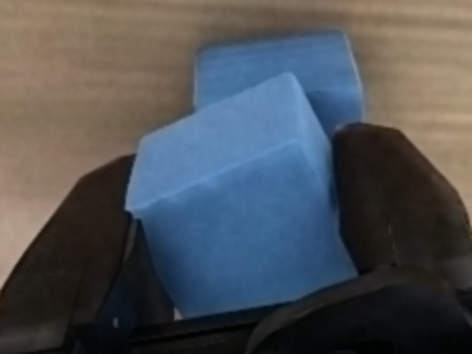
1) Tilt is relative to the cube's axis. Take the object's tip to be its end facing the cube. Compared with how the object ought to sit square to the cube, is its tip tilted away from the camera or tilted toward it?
Away from the camera
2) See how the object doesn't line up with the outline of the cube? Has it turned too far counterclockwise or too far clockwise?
counterclockwise
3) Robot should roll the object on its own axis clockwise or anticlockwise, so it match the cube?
clockwise
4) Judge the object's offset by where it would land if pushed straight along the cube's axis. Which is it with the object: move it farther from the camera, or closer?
Move it farther from the camera, 2 mm.
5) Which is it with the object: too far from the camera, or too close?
Too close to the camera, 2 mm.
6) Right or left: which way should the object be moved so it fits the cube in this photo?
right
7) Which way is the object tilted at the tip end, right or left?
Right
